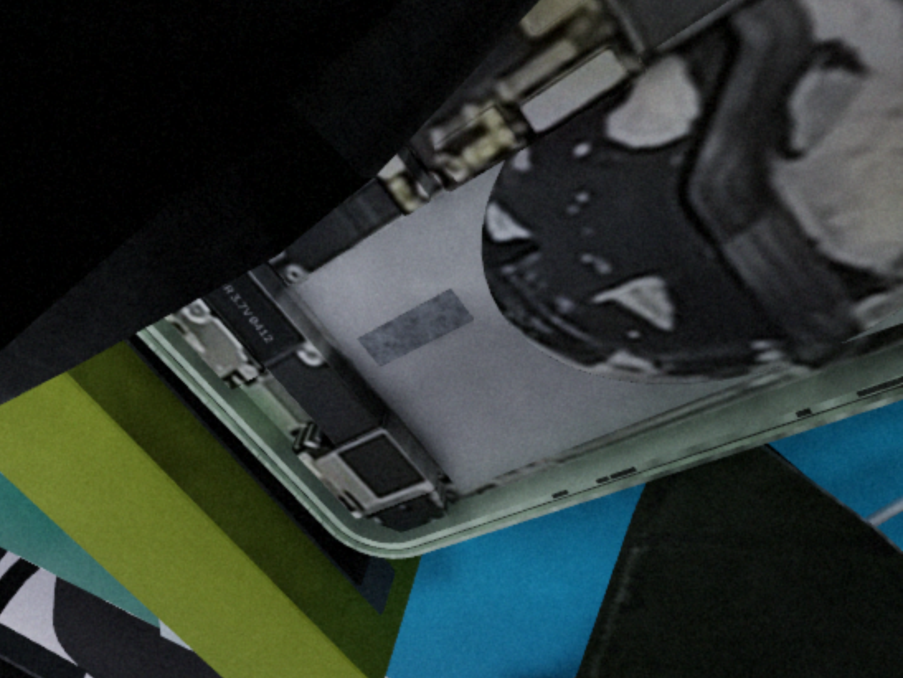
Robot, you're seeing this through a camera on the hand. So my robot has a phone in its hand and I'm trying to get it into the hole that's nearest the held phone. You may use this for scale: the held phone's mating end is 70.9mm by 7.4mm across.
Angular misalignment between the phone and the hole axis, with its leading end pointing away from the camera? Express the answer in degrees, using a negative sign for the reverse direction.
-6
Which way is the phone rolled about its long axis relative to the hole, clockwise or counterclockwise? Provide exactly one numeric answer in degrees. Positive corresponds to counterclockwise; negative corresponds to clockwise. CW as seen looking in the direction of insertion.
1
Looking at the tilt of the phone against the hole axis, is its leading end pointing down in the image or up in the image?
down
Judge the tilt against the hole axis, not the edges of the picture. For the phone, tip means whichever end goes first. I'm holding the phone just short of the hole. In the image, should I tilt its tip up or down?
Up
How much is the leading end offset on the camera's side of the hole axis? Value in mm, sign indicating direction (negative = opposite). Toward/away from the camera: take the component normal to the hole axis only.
1.6
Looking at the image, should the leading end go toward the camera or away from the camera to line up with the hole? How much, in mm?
away, 1.6 mm
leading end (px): (241, 423)
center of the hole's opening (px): (242, 434)
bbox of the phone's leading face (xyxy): [107, 282, 351, 551]
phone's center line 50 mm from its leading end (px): (511, 281)
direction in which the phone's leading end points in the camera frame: [-0.72, 0.40, 0.57]
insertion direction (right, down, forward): [-0.68, 0.32, 0.66]
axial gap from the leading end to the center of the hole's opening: 2.2 mm
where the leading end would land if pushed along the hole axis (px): (232, 427)
